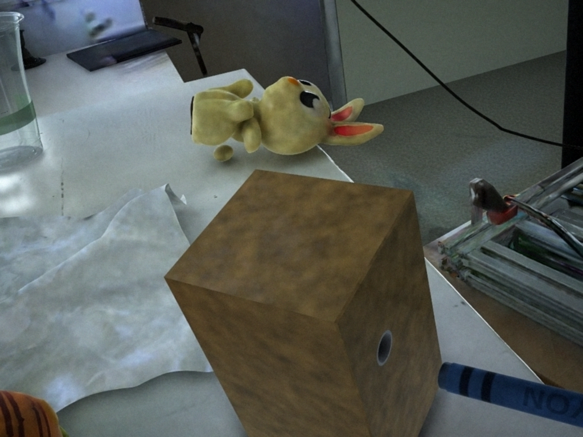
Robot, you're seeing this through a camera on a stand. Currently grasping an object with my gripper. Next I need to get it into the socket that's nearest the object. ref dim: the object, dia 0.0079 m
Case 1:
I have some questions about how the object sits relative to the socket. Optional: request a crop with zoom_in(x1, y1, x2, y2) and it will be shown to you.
zoom_in(300, 197, 540, 437)
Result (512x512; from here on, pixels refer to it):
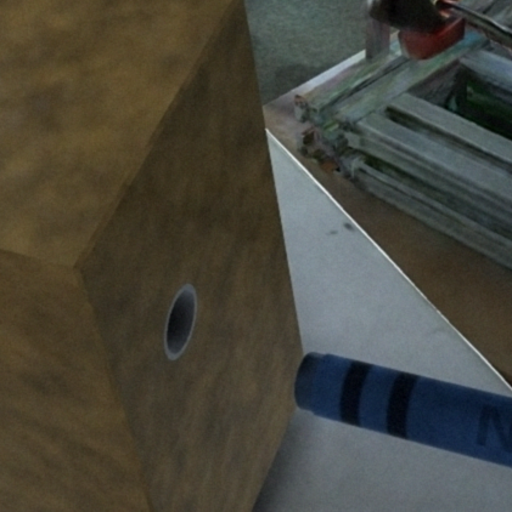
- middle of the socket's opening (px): [180, 321]
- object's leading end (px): [303, 379]
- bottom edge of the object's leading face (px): [297, 409]
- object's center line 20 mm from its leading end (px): [463, 420]
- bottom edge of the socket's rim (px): [172, 354]
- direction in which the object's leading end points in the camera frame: [-0.82, -0.11, 0.56]
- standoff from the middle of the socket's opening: 18.5 mm
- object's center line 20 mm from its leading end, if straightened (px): [464, 425]
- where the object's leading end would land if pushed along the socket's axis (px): [170, 341]
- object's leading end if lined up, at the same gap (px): [312, 358]
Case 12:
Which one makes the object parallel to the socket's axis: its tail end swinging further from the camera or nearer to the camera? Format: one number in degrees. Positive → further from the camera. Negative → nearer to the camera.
3
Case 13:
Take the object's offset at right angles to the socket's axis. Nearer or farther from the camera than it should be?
nearer
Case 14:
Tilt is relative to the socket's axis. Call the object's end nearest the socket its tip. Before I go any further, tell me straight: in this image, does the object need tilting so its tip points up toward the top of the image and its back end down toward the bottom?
Yes
